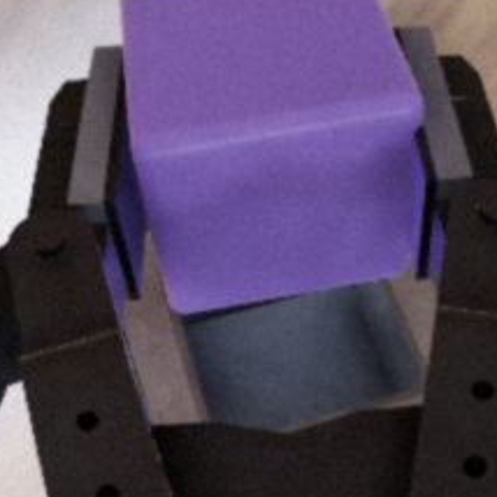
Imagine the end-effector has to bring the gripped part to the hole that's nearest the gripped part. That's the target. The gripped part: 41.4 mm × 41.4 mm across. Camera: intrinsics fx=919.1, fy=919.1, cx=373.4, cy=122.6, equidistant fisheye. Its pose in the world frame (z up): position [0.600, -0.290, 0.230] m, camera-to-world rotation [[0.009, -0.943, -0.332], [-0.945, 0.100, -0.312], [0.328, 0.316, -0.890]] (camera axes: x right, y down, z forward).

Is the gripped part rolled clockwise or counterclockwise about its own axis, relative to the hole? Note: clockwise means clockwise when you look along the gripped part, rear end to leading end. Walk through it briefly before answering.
Across its leading end, its midline runs from (161, 227) to (379, 190)
Matched to the hole, that would run from (163, 236) to (376, 182)
So it's rolled about 6° clockwise
Final answer: Clockwise
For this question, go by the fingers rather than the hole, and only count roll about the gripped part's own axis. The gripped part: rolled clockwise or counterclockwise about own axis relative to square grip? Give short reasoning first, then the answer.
Across its leading end, its midline runs from (161, 227) to (379, 190)
Square in the fingers, that would run from (160, 216) to (382, 201)
So it's rolled about 7° counterclockwise
Final answer: Counterclockwise
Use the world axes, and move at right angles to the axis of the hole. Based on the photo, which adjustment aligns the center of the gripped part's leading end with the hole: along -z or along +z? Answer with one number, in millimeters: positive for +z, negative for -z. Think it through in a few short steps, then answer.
Move right ≈ 2.2 mm, along [0.02, -0.98, 0.21]
Move to the far side ≈ -8.4 mm, along [0.48, -0.18, -0.86]
z: 2.2 × 0.21 + -8.4 × -0.86 = 7.7 mm
Final answer: 7.7
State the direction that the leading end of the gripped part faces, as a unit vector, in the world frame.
[-0.91, -0.12, -0.41]
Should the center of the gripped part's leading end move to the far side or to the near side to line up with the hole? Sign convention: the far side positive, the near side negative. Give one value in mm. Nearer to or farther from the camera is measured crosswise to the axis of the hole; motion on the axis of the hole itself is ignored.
-8.4
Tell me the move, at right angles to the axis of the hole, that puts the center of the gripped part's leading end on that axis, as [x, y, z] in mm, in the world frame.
[-3.9, -0.6, 7.7]
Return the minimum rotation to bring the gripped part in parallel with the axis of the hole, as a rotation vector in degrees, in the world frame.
[0, -3, 0]
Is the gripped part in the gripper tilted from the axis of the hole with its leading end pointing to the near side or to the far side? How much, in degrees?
3° to the near side
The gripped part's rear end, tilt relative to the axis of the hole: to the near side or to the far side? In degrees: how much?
3° to the far side
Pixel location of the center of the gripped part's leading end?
(271, 209)
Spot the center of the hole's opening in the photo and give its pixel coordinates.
(290, 326)
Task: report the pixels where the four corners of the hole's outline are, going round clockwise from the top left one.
(166, 269), (353, 220), (426, 384), (217, 447)
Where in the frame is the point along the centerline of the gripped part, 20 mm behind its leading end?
(265, 131)
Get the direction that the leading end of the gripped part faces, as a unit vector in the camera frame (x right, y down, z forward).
[-0.03, 0.71, 0.70]
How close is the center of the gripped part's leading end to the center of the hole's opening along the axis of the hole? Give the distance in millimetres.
28.5 mm
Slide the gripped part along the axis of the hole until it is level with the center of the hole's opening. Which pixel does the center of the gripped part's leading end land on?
(277, 292)
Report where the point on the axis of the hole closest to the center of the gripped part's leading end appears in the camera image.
(285, 246)
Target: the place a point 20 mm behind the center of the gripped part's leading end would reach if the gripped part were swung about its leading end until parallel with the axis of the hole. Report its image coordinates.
(266, 136)
